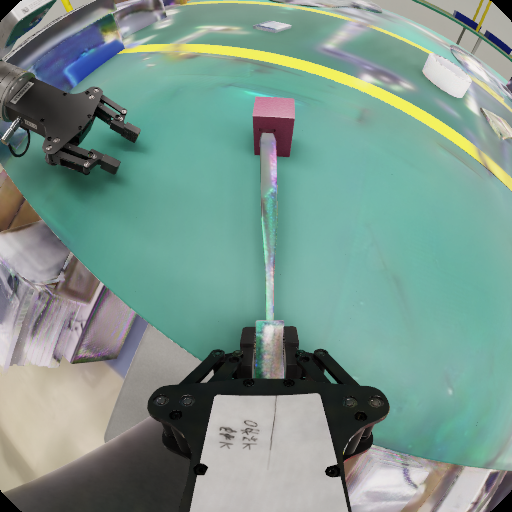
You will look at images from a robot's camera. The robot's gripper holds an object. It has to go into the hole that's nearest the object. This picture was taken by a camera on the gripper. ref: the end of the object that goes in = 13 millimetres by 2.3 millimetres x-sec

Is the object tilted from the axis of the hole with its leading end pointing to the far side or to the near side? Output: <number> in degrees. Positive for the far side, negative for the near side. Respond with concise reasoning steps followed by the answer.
If it were straight, the object would be seen about 42° from end-on
It's seen about 47° from end-on
Its back end leans 47 - 42 = 5° to the far side, so its leading end points to the near side
So: -5

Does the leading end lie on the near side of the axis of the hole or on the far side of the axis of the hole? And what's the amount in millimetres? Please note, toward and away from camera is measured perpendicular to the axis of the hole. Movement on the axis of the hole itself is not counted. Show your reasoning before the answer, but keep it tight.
Leading end at (267, 133), hole at (266, 130)
Gap along the axis ≈ 6.7 mm
Pushed straight in, it lands at (268, 128)
Its miss has a component of 1.9 px to the near side
Scale that way ≈ 0.86 px/mm
Offset = 1.9 / 0.86 = 2.2 mm
So: 2.2 mm to the near side

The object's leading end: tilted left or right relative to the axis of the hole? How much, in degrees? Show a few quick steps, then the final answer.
Leading end at (267, 133)
50 mm back along its center line: (268, 184)
If it were straight, that would be at (263, 181)
The difference has a component of 5.6 px right
At about 1.42 px/mm, that's 5.6 / 1.42 = 3.9 mm
Its back end leans asin(3.9 / 50) = 4° that way, so its leading end points left
So: 4 degrees left
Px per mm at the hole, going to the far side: 0.9
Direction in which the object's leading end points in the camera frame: [0.01, -0.97, 0.24]
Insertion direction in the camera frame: [0.08, -0.95, 0.31]
